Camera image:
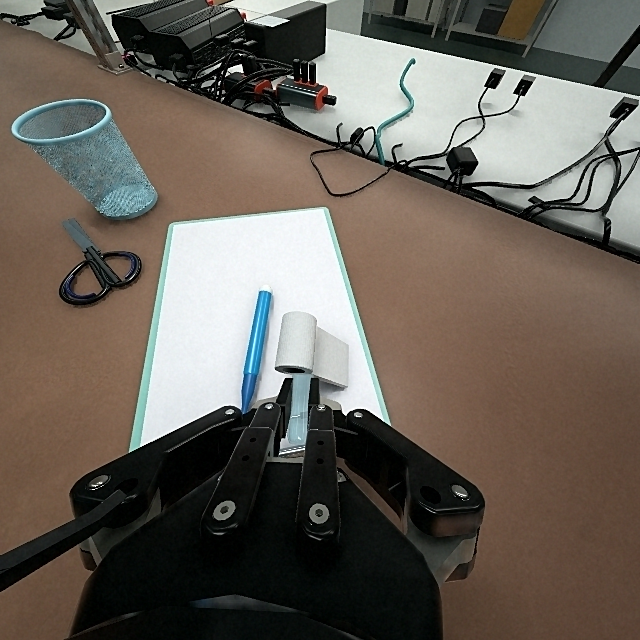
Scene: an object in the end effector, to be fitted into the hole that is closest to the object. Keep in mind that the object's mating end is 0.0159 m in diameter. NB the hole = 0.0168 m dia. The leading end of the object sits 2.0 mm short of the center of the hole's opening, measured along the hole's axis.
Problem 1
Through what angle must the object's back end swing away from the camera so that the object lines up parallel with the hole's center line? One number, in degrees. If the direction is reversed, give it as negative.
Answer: -8

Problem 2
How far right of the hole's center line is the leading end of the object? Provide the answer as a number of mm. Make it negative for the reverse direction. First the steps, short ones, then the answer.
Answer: Leading end at (303, 374), hole at (293, 370)
Gap along the axis ≈ 2.0 mm
Pushed straight in, it lands at (303, 371)
Its miss has a component of 9.9 px right
Scale that way ≈ 1.35 px/mm
Offset = 9.9 / 1.35 = 7.3 mm
Answer: 7.3

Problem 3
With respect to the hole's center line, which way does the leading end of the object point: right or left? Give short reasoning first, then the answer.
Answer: Leading end at (303, 374)
30 mm back along its center line: (300, 418)
If it were straight, that would be at (298, 418)
The difference has a component of 1.5 px right
At about 1.46 px/mm, that's 1.5 / 1.46 = 1.0 mm
Its back end leans asin(1.0 / 30) = 2° that way, so its leading end points left
Answer: left

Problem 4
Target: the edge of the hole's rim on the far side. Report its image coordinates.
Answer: (293, 373)

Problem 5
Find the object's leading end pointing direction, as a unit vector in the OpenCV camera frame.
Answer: [0.05, -0.95, 0.32]

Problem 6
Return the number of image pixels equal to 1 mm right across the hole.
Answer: 1.4

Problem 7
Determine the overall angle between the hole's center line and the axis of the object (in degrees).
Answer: 8°
